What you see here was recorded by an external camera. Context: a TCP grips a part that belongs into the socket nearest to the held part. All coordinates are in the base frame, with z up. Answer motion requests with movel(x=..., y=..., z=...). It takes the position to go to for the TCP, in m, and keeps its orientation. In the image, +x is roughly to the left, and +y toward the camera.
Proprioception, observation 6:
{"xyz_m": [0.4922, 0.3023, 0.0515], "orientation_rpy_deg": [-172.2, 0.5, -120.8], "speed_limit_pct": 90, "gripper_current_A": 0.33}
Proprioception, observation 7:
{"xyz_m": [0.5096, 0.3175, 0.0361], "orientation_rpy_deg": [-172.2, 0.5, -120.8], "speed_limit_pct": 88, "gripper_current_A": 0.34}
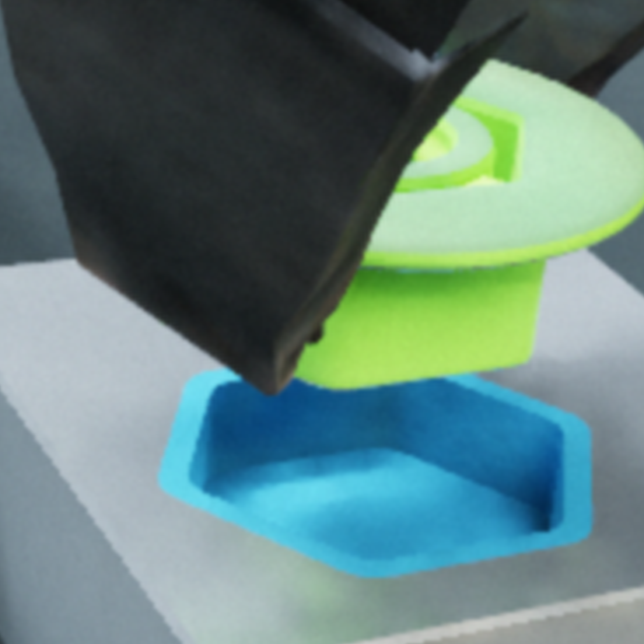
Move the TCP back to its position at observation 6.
movel(x=0.4922, y=0.3023, z=0.0515)
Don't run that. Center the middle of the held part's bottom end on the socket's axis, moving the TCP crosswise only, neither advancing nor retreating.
movel(x=0.5063, y=0.3171, z=0.0361)
